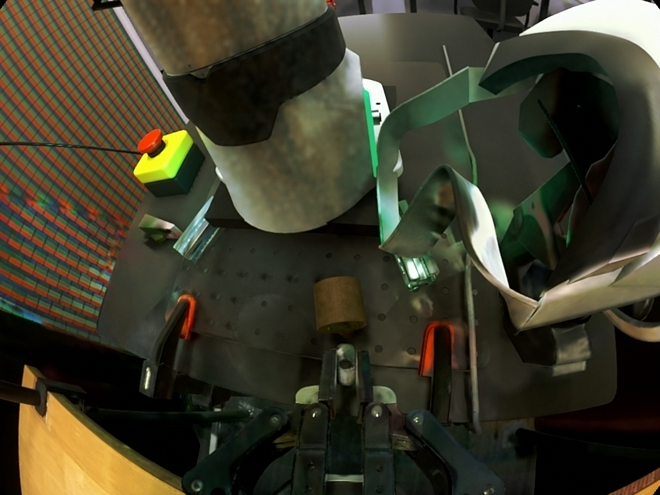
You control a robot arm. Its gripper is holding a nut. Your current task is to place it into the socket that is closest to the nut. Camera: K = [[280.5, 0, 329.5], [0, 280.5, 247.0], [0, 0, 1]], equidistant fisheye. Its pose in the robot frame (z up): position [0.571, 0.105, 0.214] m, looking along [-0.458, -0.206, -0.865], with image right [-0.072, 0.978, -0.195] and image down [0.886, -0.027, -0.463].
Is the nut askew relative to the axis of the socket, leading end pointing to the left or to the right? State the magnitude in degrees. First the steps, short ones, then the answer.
Leading end at [345, 343]
20 mm back along its center line: [345, 376]
If it were straight, that would be at [349, 375]
The difference has a component of 3.3 px to the left
At about 1.68 px/mm, that's 3.3 / 1.68 = 2.0 mm
Its tail end leans asin(2.0 / 20) = 6° that way, so its leading end points to the right
So: 6 degrees right

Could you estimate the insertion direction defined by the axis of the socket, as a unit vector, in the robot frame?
[-0.98, -0.18, 0.00]

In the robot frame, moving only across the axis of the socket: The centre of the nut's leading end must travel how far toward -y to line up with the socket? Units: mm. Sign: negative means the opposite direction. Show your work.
Move to the right ≈ -0.5 mm, along [-0.18, 0.98, -0.13]
Move further from the camera ≈ 3.7 mm, along [0.02, -0.12, -0.99]
y: -0.5 × 0.98 + 3.7 × -0.12 = -0.9 mm
So: 0.9

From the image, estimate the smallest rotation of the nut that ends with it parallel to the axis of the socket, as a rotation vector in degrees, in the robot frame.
[0, -1, 6]

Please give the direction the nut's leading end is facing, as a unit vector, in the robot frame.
[-1.00, -0.08, 0.02]

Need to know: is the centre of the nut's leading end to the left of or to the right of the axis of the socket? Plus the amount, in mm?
0.5 mm right
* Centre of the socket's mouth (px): [342, 327]
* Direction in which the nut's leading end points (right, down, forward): [-0.01, -0.89, 0.45]
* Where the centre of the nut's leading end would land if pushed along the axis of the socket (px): [342, 326]
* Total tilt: 6 degrees
